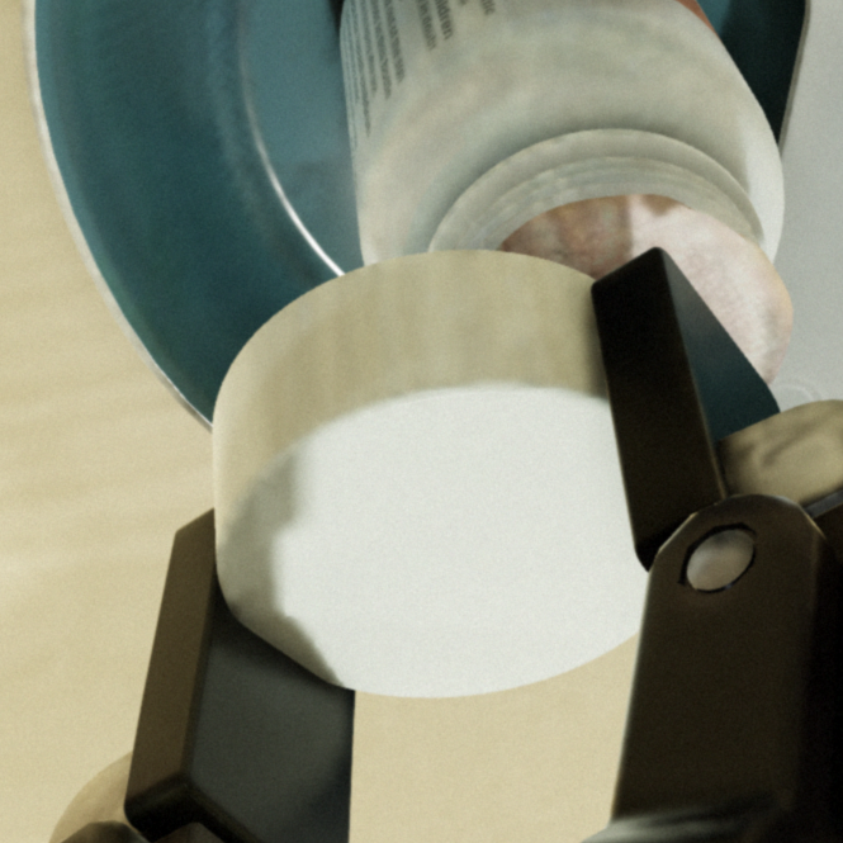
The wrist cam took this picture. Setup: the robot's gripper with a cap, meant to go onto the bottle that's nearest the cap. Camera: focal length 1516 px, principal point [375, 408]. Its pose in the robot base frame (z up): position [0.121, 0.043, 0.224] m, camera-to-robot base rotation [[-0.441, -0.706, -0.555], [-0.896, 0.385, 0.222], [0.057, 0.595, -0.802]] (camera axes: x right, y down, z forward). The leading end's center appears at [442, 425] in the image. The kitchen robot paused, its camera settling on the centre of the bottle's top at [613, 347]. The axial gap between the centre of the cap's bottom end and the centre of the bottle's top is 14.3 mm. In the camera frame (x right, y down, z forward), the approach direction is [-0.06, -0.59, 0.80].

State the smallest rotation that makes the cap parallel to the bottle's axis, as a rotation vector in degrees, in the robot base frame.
[2, 9, 0]
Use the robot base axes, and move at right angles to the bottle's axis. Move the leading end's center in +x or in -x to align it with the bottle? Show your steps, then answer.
Move right ≈ 18.5 mm, along [-0.20, -0.98, 0.00]
Move away from the camera ≈ 6.2 mm, along [-0.98, 0.20, 0.00]
x: 18.5 × -0.2 + 6.2 × -0.98 = -9.8 mm
=> -x
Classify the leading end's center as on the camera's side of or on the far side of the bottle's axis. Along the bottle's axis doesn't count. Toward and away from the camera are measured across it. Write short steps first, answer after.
Leading end at [442, 425], bottle at [613, 347]
Gap along the axis ≈ 14.3 mm
Pushed straight on, it lands at [429, 342]
Its miss has a component of 48.4 px towards the camera
Scale that way ≈ 7.82 px/mm
Offset = 48.4 / 7.82 = 6.2 mm
=> camera's side
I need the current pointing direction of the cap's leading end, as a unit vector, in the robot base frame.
[0.15, -0.04, -0.99]
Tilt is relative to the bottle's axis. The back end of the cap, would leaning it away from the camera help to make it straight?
No
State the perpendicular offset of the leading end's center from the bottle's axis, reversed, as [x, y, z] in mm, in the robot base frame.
[-9.8, -16.8, 0.0]
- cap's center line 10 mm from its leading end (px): [455, 503]
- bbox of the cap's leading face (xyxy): [212, 247, 669, 569]
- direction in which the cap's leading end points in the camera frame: [-0.09, -0.71, 0.70]
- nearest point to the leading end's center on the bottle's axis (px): [640, 429]
